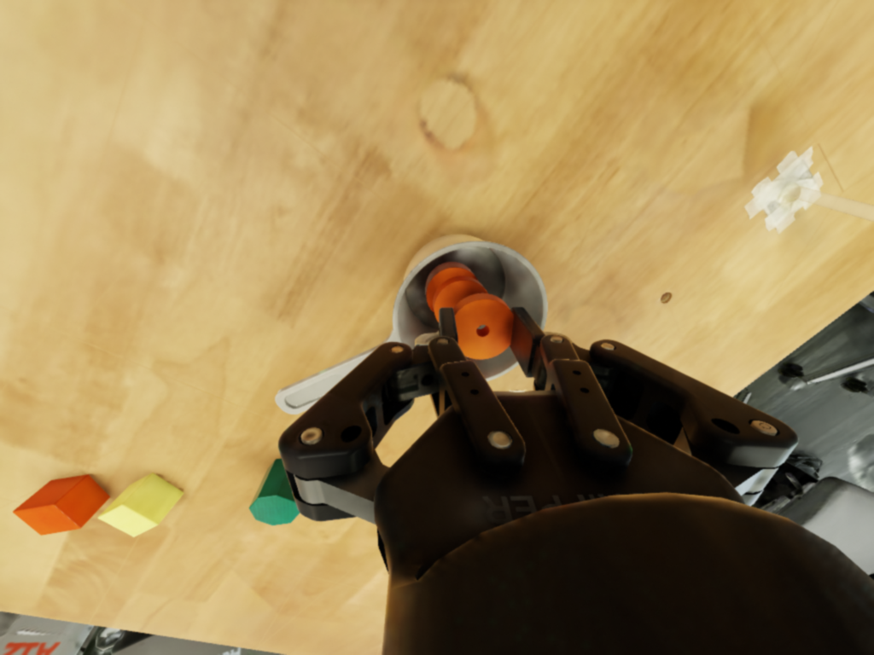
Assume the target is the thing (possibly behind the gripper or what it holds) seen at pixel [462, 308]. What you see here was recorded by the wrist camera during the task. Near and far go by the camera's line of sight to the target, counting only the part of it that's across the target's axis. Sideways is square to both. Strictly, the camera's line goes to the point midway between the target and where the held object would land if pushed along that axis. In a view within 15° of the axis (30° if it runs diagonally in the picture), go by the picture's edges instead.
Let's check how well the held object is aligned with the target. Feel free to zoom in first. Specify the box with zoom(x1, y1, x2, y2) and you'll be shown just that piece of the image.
zoom(400, 220, 550, 370)
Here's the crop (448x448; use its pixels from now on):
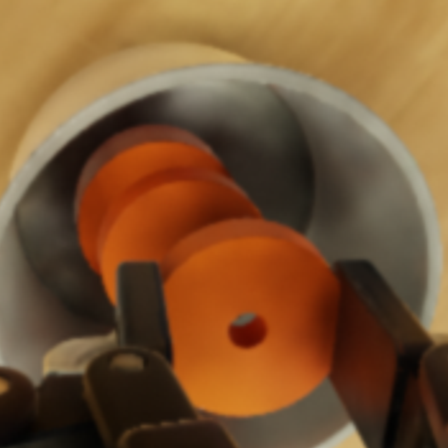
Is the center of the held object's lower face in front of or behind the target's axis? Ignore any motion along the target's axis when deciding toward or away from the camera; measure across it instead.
Behind
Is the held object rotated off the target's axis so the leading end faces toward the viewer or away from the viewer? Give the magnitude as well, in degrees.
Away, 2.2°
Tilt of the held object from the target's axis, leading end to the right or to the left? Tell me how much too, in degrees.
Right, 3.4°
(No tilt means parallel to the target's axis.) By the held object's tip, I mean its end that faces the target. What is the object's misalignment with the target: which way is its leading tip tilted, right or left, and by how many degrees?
Right, 3.4 degrees
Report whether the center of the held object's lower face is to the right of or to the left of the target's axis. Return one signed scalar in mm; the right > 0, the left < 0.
+5.2
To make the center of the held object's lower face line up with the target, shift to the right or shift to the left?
Left
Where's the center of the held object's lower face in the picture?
(239, 308)
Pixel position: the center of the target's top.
(187, 262)
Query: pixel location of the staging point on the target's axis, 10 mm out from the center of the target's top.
(195, 281)
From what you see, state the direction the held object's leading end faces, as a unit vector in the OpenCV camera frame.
[-0.03, -0.43, 0.90]
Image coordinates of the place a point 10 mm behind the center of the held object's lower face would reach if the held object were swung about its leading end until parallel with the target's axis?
(251, 331)
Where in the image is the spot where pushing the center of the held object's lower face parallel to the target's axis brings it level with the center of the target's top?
(215, 264)
